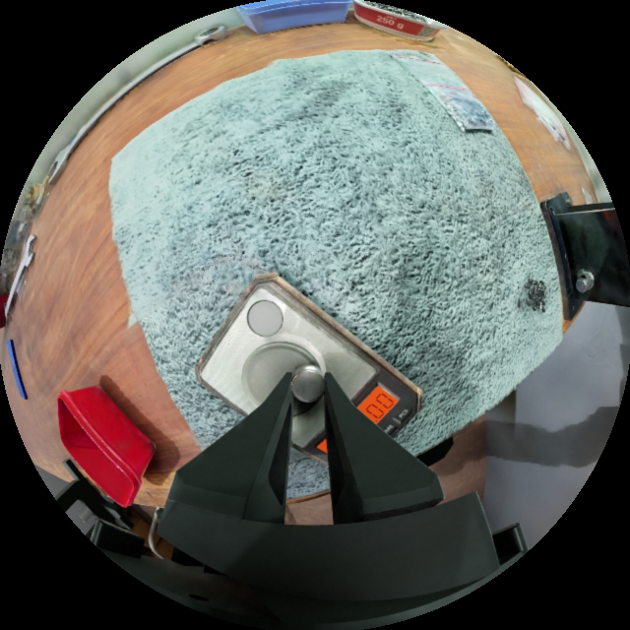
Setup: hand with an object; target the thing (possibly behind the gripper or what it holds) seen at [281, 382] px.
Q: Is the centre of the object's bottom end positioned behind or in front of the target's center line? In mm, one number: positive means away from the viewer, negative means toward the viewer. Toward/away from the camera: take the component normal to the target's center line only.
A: -6.5

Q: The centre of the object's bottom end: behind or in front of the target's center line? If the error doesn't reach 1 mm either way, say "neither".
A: In front

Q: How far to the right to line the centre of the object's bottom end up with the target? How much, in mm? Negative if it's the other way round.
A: -14.0

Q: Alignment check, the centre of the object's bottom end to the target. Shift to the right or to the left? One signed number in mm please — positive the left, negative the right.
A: 14.0
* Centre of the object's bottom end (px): (308, 379)
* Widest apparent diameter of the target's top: 83 px
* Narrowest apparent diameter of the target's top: 73 px
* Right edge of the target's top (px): (322, 390)
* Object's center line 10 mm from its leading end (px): (308, 386)
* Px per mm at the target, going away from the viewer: 1.6
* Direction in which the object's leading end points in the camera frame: [-0.01, -0.04, 1.00]
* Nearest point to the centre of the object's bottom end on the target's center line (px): (280, 385)
